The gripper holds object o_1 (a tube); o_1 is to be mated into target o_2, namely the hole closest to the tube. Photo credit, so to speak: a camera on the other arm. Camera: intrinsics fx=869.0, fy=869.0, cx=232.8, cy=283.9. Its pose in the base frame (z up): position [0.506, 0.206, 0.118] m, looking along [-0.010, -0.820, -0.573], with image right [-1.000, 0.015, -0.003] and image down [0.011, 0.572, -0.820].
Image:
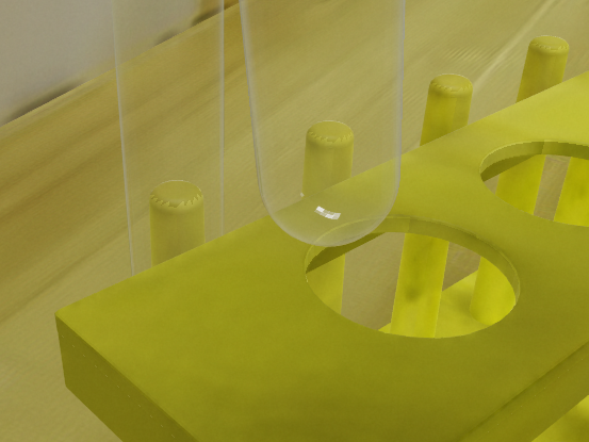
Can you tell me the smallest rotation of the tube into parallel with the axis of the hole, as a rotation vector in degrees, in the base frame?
[6, -6, 0]

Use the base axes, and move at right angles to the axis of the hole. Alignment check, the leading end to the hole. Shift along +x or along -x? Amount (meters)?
-x, 0.0089 m

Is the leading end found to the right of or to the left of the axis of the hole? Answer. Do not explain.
Left

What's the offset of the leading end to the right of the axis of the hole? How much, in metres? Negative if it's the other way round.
-0.0089

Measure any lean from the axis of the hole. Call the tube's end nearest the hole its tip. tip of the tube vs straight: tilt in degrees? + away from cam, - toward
+7°

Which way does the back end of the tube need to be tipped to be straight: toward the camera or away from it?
The back end needs to be tipped away from the camera.

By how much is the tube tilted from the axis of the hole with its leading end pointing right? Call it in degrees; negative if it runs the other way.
5

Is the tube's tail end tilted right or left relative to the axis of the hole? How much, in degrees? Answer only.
Left, 5°

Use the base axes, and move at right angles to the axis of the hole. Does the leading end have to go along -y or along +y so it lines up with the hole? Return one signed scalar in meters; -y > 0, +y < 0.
-0.0009

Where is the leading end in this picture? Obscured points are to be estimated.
[330, 231]

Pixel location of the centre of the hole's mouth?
[410, 271]

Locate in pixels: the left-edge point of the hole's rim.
[305, 260]

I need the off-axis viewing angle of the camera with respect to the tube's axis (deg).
52°

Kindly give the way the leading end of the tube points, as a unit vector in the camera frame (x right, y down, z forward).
[0.10, 0.75, 0.65]

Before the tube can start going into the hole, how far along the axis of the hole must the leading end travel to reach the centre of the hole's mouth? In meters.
0.0046 m

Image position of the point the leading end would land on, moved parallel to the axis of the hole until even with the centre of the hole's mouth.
[327, 267]

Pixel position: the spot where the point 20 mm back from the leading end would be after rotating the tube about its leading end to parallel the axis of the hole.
[343, 49]

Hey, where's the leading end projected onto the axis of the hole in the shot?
[415, 235]

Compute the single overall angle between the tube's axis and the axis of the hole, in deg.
8°
